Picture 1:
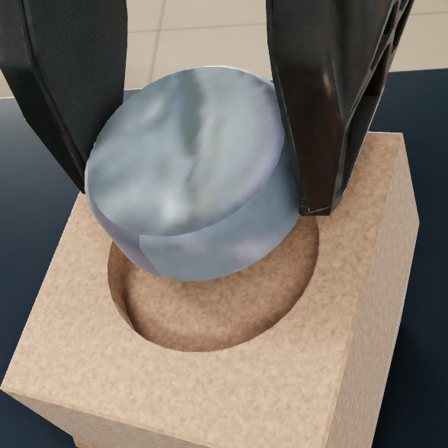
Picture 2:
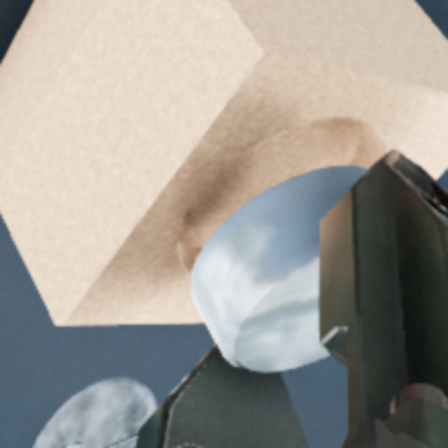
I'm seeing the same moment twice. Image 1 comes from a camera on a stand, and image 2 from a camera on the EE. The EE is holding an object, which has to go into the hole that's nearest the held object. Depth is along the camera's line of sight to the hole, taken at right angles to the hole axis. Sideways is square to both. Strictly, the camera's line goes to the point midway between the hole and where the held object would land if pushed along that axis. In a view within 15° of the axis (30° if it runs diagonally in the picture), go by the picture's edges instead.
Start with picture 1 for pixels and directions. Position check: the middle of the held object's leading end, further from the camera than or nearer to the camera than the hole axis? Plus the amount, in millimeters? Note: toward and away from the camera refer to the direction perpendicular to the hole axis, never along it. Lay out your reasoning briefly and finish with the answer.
Picture 1: leading end at (206, 191), hole at (207, 250)
Picture 2: leading end at (291, 242), hole at (284, 203)
Let g be the gap along the axis, d the offset away from picture 1's camera, and s the offset to the right in picture 1
s ≈ 5.4 mm
In picture 1 it looks 8.8 mm out along the axis: 0.55 g + 0.83 d - 0.03 s = 8.8
In picture 2 it looks 5.9 mm out along the axis: 0.86 g - 0.12 d - 0.49 s = 5.9
Solving: g = 10.5 mm, d = 3.9 mm
=> 3.9 mm further

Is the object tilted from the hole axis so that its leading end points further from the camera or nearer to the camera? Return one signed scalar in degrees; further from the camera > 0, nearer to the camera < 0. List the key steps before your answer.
If it were straight, the object would be seen about 37° from end-on
It's seen about 38° from end-on
Its rear end leans 38 - 37 = 1° further from the camera, so its leading end points nearer to the camera
=> -1

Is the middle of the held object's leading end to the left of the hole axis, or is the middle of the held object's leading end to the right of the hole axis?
Right
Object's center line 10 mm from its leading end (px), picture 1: (188, 158)
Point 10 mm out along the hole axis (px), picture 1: (190, 223)
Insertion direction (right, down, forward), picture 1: [0.43, 0.47, 0.77]
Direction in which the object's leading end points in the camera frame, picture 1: [0.43, 0.49, 0.76]
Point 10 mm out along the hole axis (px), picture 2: (313, 247)
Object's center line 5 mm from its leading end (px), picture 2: (306, 265)
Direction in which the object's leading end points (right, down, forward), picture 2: [-0.48, -0.74, 0.48]
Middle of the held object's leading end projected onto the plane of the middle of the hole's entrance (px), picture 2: (262, 196)
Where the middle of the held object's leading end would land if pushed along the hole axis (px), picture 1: (223, 220)
